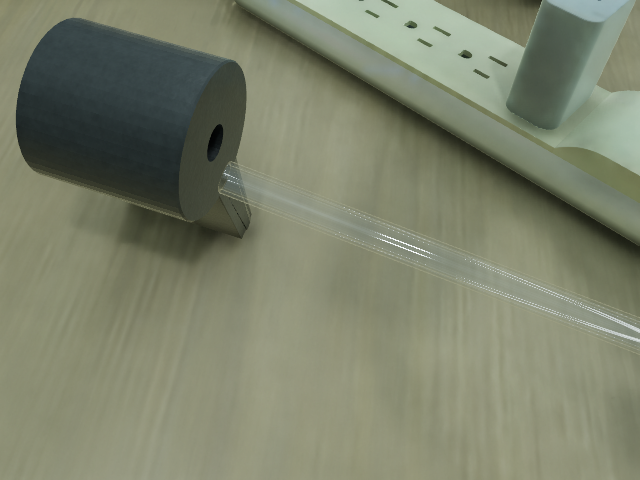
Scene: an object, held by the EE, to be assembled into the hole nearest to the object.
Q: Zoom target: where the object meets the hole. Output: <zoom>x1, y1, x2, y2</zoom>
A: <zoom>180, 90, 350, 260</zoom>
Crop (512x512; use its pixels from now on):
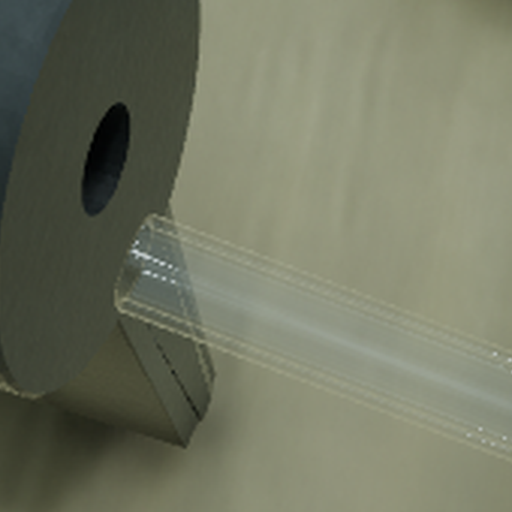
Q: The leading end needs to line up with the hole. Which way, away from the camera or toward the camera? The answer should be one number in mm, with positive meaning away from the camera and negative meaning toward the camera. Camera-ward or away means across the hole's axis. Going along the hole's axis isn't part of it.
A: -0.8
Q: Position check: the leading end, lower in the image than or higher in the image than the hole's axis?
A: Lower
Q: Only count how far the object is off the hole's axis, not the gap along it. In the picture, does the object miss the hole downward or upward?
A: It misses downward in the picture.
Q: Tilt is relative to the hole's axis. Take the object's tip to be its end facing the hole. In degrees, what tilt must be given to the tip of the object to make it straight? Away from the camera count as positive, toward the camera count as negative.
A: +6°
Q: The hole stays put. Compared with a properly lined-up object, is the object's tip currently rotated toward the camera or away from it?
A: The tip is rotated 6° toward the camera.
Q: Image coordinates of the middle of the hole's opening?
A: (106, 159)
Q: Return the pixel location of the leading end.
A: (134, 261)
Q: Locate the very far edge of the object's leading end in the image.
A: (144, 263)
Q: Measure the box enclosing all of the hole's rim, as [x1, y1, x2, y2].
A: [81, 102, 130, 216]
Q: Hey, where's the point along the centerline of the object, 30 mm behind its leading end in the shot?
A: (436, 377)
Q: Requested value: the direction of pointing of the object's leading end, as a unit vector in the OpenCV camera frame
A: [-0.93, -0.36, 0.04]
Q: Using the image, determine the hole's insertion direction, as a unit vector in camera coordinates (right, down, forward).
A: [-0.94, -0.29, 0.15]
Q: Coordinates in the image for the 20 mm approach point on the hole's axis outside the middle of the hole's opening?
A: (309, 219)
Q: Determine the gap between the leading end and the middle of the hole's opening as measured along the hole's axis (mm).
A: 5.0 mm
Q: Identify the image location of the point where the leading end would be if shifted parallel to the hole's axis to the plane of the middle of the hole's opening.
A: (84, 246)
